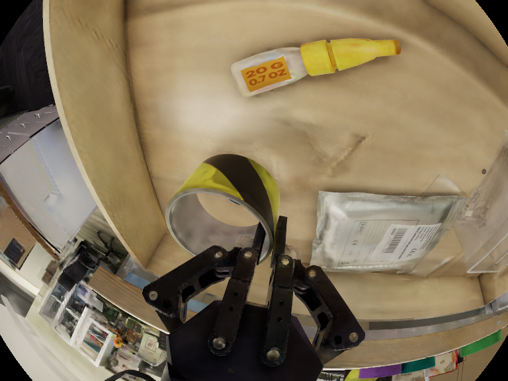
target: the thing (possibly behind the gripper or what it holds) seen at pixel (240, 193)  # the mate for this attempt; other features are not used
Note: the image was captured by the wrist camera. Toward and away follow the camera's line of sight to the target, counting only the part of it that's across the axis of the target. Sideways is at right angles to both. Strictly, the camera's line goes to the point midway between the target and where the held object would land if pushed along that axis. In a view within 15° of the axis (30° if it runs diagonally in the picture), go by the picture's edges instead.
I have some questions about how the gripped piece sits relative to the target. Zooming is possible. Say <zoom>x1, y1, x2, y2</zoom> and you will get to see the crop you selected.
<zoom>170, 110, 310, 250</zoom>
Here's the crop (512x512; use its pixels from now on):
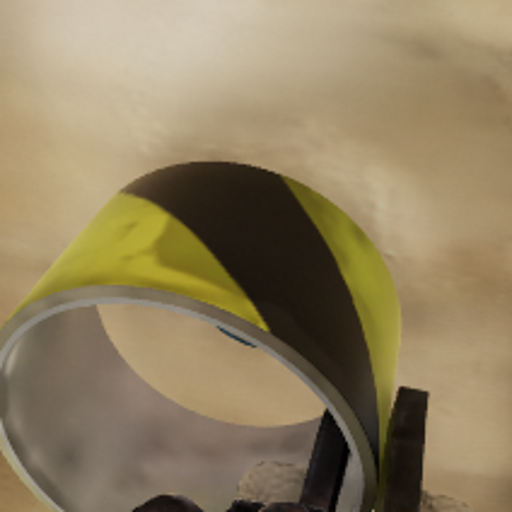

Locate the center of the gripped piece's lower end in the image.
(232, 315)

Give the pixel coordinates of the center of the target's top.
(257, 304)

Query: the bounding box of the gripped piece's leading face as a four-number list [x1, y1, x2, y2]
[79, 159, 401, 435]

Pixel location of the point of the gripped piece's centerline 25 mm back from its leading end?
(204, 377)

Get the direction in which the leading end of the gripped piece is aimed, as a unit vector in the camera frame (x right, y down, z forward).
[0.18, -0.55, 0.81]

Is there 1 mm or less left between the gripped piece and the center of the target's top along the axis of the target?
No

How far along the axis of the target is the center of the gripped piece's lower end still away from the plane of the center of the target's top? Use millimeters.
10.6 mm

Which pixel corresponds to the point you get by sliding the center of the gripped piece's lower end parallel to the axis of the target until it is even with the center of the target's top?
(244, 289)

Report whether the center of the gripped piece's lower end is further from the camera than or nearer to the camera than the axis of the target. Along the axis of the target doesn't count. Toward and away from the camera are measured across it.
Nearer

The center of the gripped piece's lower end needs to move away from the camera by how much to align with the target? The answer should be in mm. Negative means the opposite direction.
+3.2

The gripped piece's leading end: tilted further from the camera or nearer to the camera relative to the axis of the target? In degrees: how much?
Further, 7°

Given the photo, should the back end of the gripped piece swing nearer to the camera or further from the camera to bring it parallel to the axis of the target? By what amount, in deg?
Further, 7°
